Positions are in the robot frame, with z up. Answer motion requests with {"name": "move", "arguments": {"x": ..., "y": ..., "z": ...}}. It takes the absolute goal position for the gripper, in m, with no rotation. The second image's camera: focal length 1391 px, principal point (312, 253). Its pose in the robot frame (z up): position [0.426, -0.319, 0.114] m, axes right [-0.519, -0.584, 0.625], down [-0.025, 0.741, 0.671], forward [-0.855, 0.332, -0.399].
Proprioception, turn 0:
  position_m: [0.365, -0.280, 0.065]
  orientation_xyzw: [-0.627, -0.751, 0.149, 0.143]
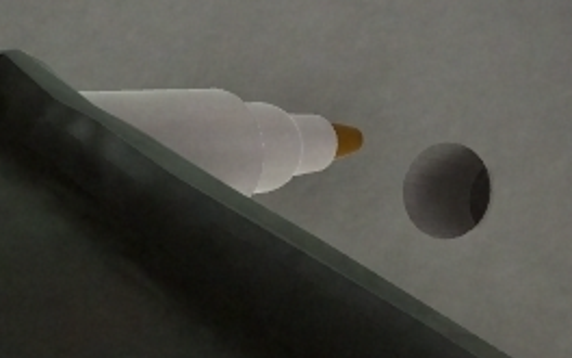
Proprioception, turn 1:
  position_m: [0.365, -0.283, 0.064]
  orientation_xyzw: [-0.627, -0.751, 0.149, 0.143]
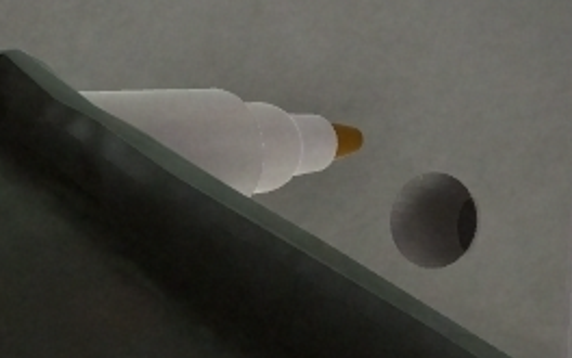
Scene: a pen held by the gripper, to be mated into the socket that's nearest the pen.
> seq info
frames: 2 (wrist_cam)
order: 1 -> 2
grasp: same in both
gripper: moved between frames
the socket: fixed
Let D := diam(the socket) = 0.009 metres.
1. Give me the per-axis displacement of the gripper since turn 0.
[0.000, -0.003, -0.001]

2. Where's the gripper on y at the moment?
-0.283 m

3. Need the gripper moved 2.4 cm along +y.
{"name": "move", "arguments": {"x": 0.365, "y": -0.259, "z": 0.064}}
